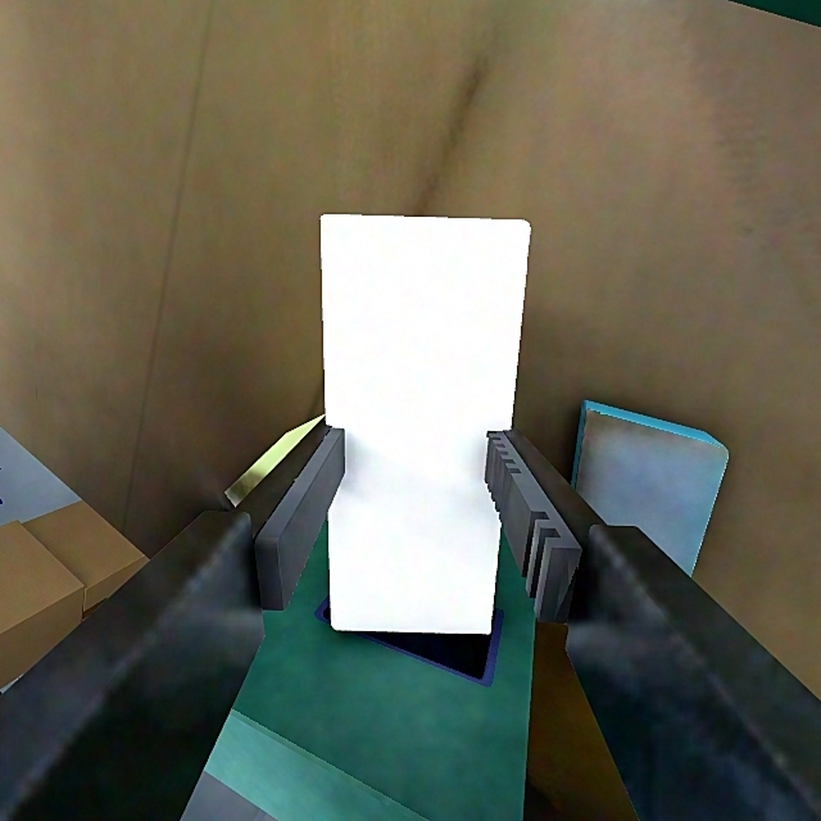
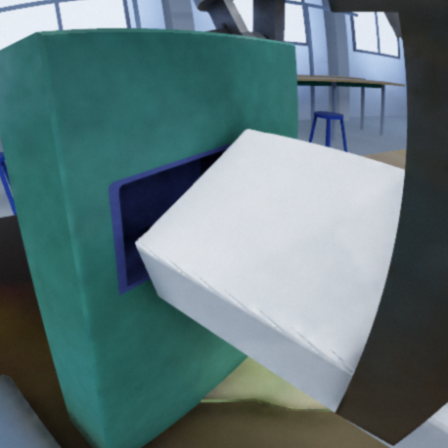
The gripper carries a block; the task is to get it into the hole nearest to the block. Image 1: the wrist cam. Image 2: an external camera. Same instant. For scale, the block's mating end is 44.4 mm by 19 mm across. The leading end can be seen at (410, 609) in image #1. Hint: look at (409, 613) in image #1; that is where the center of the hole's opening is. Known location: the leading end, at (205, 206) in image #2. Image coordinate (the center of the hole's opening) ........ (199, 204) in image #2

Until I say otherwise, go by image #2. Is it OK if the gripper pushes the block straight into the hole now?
Not yet. Swing the block's back end 2° up in the image and 3° toward the camera, pivoting on its leading end. Twist it 22° clockwise, as seen from its back end. Then push it straight in.
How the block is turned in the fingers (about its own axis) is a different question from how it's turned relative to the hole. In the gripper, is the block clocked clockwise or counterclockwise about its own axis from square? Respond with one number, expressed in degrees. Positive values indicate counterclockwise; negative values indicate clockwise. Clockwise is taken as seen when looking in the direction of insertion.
1
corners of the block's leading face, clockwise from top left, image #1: (343, 586), (477, 588), (491, 636), (330, 634)
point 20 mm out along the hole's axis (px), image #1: (411, 557)
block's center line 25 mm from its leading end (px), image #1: (412, 533)
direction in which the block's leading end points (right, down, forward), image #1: [-0.02, 0.98, 0.20]
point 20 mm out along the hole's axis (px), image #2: (271, 228)
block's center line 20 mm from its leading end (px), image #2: (279, 235)
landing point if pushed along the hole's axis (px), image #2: (198, 204)
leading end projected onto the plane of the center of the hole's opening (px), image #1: (410, 614)
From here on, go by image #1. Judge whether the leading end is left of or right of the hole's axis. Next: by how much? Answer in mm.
0.3 mm right
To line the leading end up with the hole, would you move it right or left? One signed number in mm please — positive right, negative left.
-0.3
